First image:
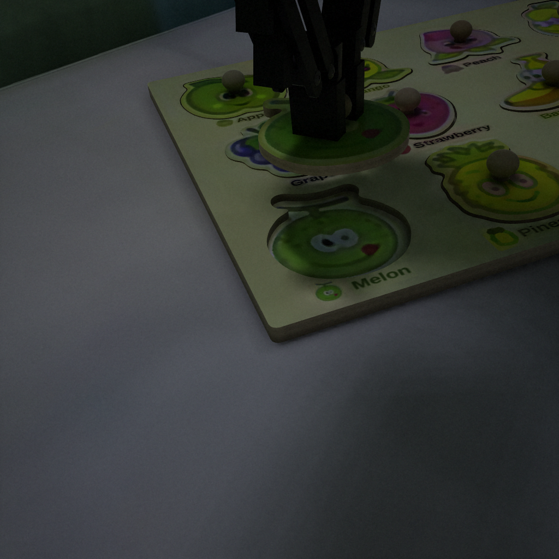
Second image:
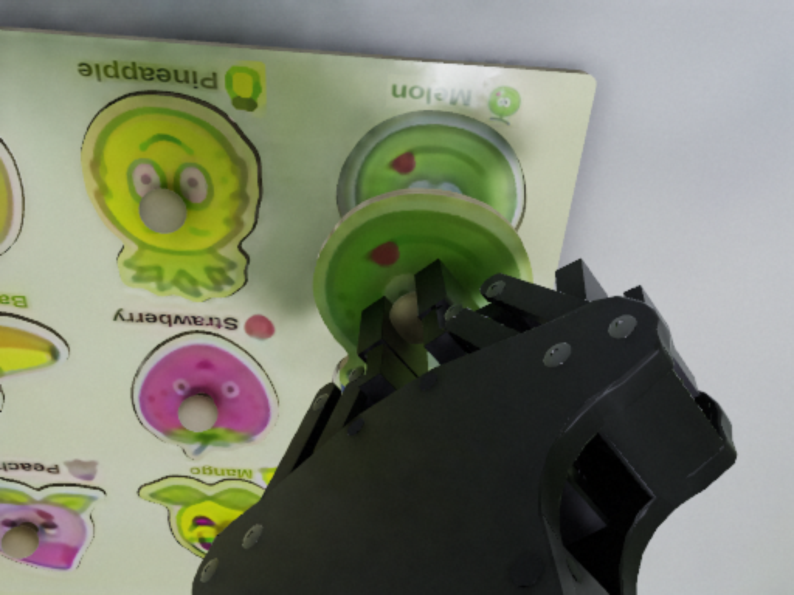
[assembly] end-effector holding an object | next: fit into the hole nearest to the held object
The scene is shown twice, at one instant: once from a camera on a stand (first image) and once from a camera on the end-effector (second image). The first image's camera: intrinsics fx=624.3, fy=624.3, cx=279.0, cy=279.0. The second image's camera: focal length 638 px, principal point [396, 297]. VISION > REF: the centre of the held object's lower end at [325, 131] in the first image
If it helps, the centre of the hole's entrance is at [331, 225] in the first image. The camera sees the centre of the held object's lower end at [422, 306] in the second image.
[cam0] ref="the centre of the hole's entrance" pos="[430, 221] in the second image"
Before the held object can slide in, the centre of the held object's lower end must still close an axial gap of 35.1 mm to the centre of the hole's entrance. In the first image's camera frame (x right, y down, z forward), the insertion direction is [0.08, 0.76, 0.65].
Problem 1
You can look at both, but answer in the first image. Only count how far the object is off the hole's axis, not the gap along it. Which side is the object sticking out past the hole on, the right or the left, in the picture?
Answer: left
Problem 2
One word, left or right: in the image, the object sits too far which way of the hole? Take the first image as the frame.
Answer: left
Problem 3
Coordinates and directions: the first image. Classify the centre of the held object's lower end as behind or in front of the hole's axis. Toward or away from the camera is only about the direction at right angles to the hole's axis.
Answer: Behind
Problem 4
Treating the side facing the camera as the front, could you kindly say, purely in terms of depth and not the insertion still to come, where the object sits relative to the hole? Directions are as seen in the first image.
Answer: Behind it
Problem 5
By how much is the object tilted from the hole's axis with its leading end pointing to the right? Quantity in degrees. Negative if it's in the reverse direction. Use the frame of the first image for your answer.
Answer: 0.0
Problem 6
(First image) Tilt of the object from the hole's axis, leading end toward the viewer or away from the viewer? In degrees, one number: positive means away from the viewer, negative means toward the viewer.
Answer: -0.7
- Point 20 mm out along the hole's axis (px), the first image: [329, 181]
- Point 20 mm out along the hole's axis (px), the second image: [435, 248]
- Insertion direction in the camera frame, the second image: [-0.01, -0.48, 0.88]
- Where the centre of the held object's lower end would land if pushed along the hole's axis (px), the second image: [417, 250]
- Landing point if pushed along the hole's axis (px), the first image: [328, 210]
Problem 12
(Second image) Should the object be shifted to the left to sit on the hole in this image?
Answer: No
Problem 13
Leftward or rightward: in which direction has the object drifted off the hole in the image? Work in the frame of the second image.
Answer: Leftward
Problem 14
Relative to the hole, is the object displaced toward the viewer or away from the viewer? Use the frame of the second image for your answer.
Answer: Away from the viewer
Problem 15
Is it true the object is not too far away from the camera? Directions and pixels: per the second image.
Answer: No
